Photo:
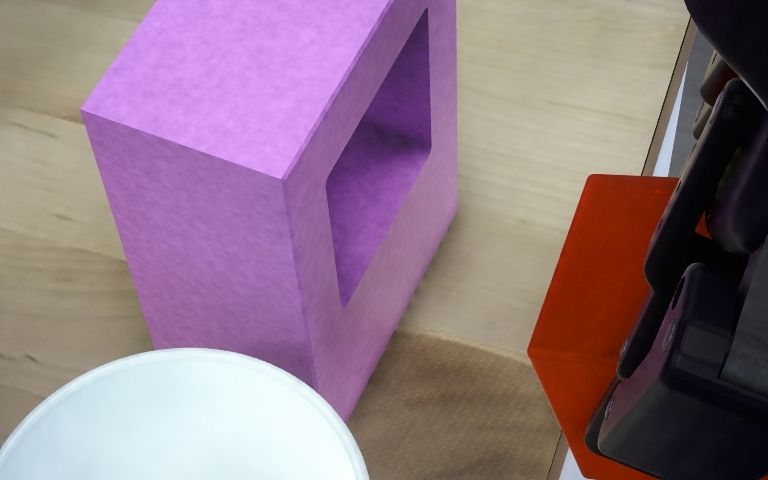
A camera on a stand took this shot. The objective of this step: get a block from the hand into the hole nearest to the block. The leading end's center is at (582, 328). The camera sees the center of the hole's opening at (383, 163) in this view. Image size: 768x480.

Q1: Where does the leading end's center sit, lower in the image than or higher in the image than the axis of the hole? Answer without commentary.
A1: lower
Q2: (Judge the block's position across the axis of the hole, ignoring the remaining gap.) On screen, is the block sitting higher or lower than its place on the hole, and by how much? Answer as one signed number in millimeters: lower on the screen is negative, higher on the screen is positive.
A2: -21.1 mm
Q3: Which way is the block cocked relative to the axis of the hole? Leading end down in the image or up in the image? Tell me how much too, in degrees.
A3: down, 14.7°
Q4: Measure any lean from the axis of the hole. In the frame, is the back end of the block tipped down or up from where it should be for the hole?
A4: up
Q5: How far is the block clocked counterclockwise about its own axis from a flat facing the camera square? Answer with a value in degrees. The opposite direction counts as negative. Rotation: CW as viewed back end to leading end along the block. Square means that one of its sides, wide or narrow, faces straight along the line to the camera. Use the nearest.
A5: -35.5
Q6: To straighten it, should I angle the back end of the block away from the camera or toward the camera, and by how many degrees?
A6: Away from the camera, 13.4 degrees
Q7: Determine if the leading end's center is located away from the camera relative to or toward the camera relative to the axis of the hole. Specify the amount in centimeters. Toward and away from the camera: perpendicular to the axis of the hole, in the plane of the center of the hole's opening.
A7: away, 1.36 cm
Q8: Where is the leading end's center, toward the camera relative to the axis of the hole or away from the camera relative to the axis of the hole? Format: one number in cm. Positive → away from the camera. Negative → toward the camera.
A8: +1.36
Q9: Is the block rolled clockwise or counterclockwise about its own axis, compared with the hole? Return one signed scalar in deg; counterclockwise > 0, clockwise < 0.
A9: -0.9
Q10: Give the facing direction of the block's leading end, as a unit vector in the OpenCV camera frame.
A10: [-0.88, -0.05, 0.47]
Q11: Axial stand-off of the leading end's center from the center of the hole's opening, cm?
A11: 5.51 cm
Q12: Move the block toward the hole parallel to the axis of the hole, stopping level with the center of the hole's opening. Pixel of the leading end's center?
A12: (369, 252)
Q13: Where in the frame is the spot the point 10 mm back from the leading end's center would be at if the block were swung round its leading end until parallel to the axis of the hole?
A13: (623, 342)
